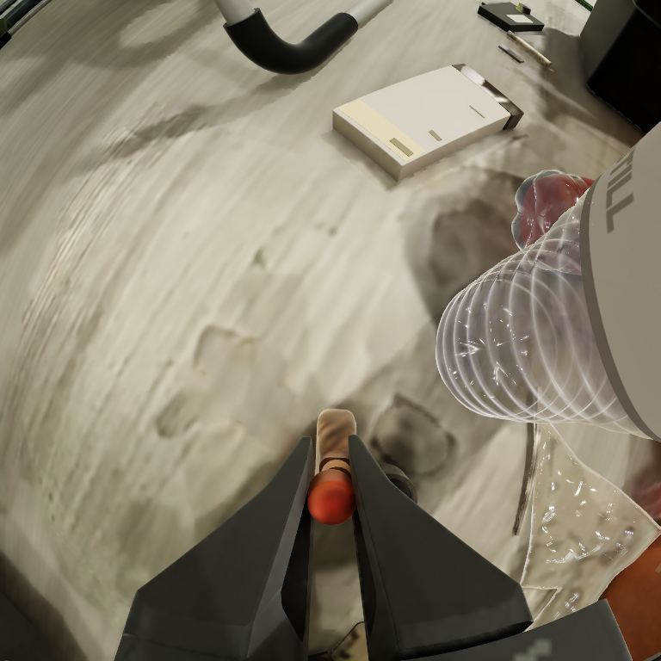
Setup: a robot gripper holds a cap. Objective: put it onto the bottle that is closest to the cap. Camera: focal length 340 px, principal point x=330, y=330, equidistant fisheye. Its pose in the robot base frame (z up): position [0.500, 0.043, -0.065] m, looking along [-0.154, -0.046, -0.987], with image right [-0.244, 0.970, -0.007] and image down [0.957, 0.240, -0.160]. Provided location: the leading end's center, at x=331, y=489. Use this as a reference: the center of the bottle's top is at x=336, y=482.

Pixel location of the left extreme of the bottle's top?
x=320, y=482
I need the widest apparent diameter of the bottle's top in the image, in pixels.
33
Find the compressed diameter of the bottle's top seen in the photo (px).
31
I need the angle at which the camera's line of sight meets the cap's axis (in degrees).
17
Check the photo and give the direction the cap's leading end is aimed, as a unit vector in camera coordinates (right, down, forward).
[0.00, 0.16, 0.99]
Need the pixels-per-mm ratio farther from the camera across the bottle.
3.3
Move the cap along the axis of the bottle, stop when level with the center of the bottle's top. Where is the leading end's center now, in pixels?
x=331, y=488
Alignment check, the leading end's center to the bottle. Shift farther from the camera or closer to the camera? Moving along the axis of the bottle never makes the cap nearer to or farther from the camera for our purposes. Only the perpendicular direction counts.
Closer
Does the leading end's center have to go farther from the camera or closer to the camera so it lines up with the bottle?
Closer
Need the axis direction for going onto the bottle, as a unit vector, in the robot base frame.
[0.00, 0.00, -1.00]
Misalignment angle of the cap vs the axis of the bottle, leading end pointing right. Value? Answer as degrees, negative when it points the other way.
-1
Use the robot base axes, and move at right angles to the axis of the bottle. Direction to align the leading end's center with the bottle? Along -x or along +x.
-x
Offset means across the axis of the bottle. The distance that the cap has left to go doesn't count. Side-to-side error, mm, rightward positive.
-1.5 mm
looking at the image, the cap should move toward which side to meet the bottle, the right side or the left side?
the right side
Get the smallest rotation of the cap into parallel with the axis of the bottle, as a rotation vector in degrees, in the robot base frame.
[1, 0, 0]
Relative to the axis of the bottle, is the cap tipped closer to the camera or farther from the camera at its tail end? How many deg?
0°
